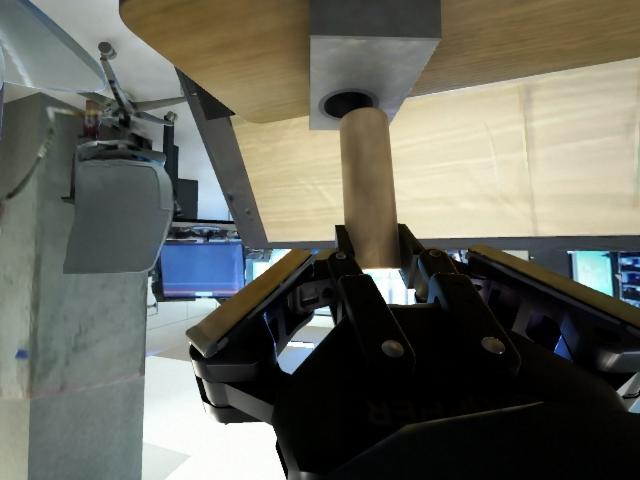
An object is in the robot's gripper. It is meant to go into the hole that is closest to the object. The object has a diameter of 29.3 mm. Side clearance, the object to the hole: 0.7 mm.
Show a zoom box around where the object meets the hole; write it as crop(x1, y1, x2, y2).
crop(220, 50, 520, 350)
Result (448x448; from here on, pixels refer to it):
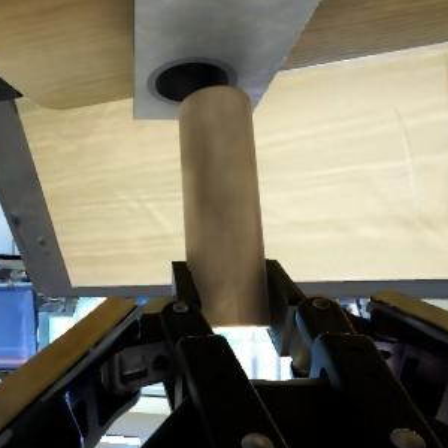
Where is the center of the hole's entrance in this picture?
[191, 84]
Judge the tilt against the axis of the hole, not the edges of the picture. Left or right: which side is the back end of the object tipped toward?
Right
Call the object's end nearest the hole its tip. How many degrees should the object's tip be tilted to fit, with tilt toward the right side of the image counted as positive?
3°
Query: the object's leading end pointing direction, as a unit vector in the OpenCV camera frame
[-0.04, -0.98, 0.18]
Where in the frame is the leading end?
[214, 107]
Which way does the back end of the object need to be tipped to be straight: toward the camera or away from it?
The back end needs to be tipped away from the camera.
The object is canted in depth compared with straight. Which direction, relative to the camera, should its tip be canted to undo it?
Toward the camera
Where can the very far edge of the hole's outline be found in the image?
[192, 102]
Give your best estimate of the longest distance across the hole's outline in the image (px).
74 px
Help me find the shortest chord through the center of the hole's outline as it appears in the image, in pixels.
39 px
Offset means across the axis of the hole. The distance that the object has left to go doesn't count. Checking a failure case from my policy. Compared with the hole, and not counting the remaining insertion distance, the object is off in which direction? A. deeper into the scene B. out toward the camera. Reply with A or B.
B
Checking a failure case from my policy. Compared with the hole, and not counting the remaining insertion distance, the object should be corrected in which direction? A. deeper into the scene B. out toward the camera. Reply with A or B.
A
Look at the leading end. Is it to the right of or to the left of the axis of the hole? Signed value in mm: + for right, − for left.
9.0
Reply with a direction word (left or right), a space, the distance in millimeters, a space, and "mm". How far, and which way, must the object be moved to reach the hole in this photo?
left 9.0 mm
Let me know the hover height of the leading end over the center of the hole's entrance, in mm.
12.8 mm
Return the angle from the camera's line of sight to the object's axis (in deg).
58 degrees
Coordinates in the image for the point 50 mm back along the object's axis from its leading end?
[222, 225]
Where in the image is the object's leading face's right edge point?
[250, 103]
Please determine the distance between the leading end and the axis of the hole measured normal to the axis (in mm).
9.7 mm
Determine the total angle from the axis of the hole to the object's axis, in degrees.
7 degrees
